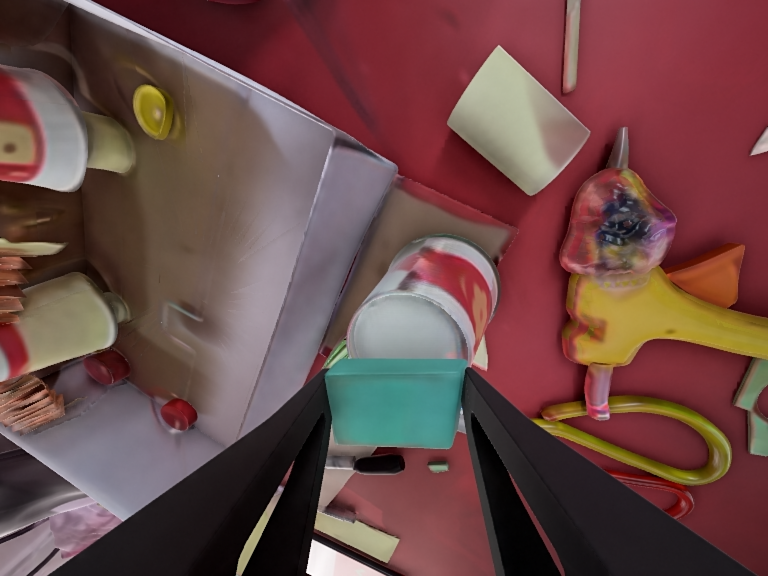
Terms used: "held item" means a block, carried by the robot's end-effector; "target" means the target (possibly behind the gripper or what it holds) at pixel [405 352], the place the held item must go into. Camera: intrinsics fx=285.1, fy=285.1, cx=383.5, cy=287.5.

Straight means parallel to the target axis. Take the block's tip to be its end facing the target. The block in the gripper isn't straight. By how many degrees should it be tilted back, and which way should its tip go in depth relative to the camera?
4.8°, tip away from the camera
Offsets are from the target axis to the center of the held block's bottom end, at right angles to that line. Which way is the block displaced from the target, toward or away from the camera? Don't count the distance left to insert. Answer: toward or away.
away
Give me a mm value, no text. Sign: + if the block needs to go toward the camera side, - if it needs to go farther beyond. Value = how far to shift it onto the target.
11
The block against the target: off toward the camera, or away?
away
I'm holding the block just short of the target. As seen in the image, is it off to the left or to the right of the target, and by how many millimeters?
To the right, 4 mm
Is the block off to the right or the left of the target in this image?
The right
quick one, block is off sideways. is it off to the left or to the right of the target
to the right
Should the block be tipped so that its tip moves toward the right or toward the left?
Its tip should move toward the right.
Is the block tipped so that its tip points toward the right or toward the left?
Its tip points toward the left.
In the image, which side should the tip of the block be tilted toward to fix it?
Right
